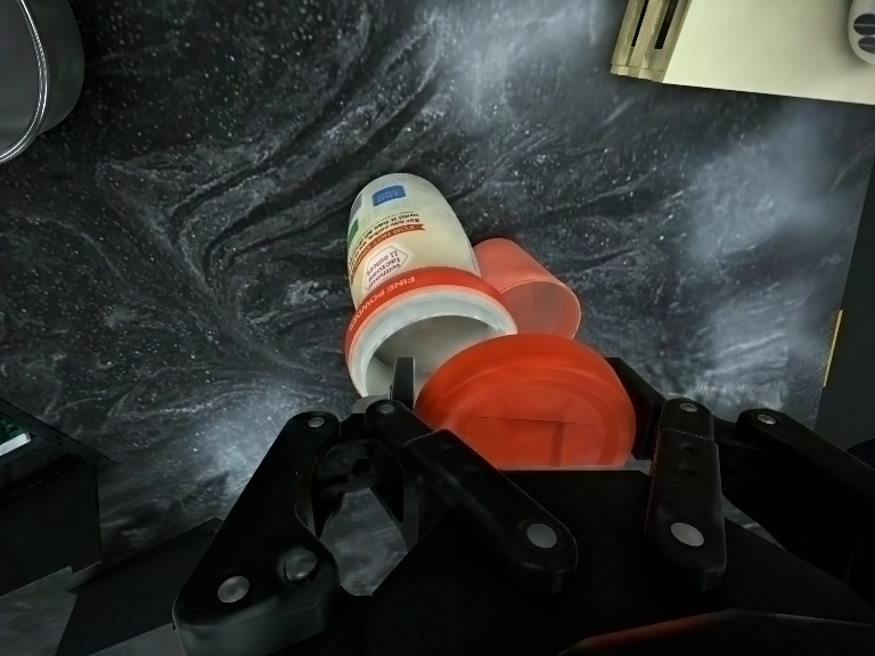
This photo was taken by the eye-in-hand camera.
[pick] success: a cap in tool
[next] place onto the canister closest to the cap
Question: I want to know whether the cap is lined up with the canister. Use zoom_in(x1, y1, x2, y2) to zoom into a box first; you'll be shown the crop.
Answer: zoom_in(230, 170, 650, 590)
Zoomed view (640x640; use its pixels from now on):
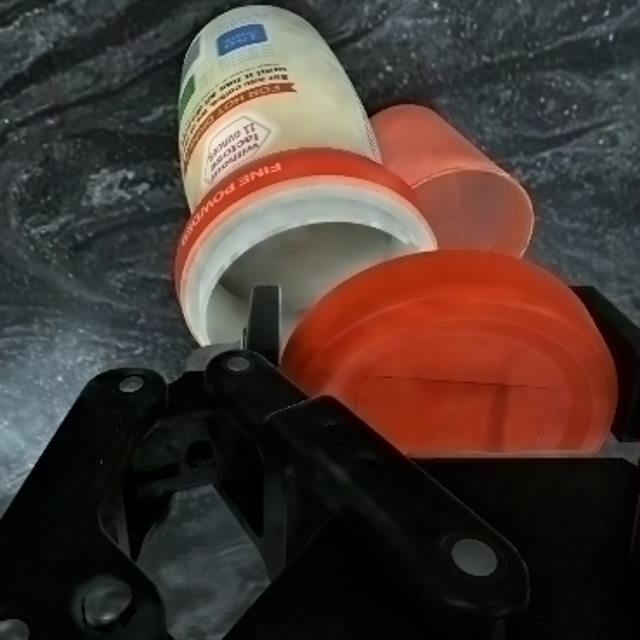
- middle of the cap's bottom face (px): [436, 383]
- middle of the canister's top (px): [320, 315]
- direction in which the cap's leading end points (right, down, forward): [-0.03, -0.52, 0.86]
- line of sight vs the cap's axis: 45 deg
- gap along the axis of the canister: 30.6 mm
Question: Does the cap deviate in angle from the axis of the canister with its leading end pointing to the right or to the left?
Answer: right
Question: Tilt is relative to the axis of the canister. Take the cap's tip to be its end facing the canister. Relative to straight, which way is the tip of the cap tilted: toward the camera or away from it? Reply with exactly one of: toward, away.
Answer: away
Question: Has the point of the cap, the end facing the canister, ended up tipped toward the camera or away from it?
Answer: Away from it
